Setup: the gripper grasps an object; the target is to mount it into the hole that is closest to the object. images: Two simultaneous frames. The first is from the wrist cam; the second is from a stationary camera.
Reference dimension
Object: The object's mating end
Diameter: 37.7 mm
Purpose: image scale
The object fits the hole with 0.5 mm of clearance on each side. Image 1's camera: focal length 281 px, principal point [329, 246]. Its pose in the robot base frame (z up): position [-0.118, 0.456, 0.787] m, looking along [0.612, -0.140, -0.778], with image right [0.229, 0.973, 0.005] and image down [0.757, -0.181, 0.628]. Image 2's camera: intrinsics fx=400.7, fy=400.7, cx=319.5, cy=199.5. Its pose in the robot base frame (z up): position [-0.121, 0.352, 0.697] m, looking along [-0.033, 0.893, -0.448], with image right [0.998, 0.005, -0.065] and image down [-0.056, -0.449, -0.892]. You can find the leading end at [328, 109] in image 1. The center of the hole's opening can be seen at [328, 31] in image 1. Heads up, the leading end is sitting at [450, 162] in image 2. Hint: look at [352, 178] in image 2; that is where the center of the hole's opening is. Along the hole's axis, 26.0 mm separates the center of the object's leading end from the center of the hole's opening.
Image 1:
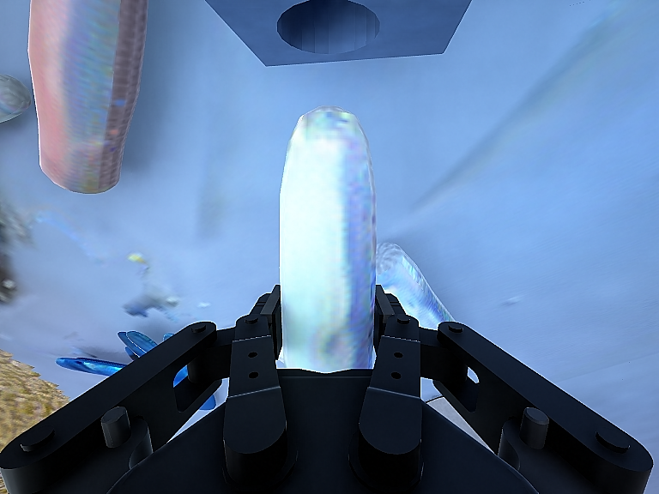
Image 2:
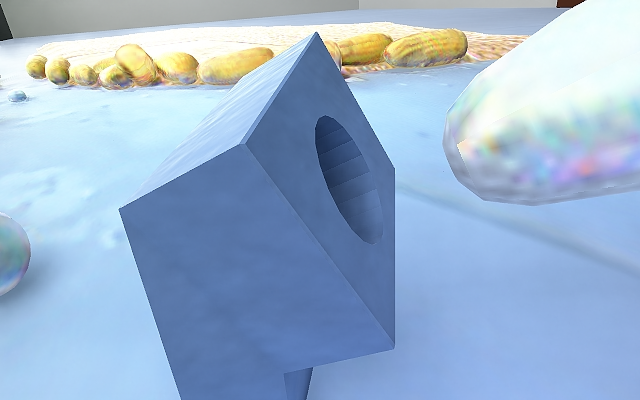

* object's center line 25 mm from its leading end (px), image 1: [329, 169]
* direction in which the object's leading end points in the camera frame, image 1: [0.00, -0.98, -0.21]
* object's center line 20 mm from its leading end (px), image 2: [531, 128]
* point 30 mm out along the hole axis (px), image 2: [456, 134]
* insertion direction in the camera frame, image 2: [-0.84, 0.35, 0.41]
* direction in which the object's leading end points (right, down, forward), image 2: [-0.83, 0.36, 0.42]
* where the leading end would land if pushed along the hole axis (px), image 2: [362, 197]
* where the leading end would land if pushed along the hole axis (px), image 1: [328, 39]

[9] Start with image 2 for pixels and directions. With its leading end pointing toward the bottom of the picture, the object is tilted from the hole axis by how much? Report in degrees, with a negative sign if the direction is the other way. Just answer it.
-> 1

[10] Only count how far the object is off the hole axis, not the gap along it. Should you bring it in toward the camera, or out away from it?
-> In toward the camera
